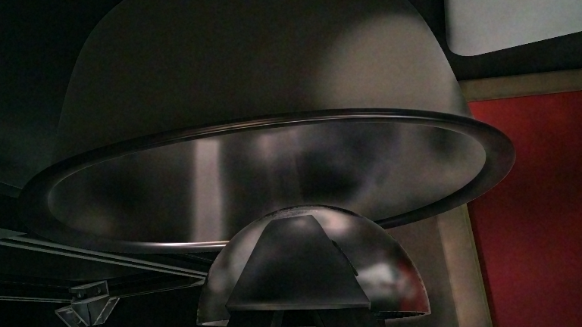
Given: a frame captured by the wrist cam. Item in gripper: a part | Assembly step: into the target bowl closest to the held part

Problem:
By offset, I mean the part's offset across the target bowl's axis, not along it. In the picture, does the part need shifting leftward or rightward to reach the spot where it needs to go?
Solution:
It needs shifting leftward.
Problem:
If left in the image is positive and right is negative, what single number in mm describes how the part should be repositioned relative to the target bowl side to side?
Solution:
+9 mm
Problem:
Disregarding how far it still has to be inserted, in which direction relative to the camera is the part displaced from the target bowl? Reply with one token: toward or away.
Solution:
away
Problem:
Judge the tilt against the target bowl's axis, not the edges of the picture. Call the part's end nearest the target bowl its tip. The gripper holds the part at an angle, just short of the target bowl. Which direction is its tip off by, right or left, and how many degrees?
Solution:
Right, 4 degrees
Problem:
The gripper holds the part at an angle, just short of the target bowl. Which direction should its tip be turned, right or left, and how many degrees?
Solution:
Left, 4 degrees
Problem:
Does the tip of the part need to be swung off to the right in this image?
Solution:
No.
